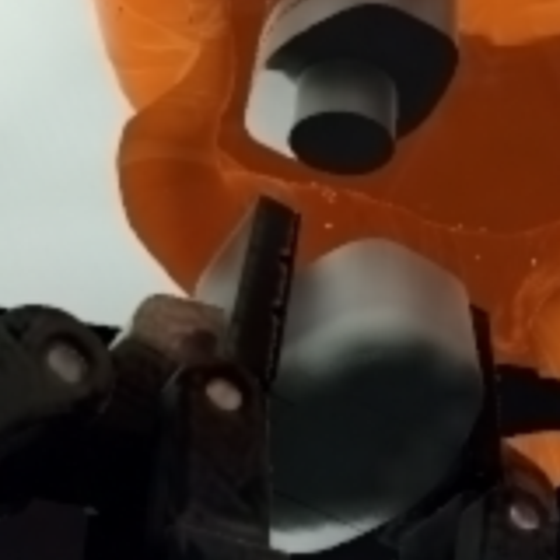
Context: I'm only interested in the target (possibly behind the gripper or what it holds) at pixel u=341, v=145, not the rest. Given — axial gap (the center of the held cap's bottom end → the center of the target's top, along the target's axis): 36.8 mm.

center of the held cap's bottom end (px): (335, 360)
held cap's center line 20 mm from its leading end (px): (334, 454)
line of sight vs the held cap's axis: 40 degrees
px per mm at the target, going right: 5.9
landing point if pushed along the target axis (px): (353, 165)

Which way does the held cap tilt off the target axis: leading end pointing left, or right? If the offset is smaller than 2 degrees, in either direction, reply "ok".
left

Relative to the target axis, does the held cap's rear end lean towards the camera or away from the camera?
towards

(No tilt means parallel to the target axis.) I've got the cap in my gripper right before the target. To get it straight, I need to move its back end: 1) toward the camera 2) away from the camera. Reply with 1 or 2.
2

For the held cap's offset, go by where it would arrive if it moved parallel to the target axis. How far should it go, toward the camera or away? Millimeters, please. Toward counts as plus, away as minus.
+5.3 mm

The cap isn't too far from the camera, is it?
Yes, it is.
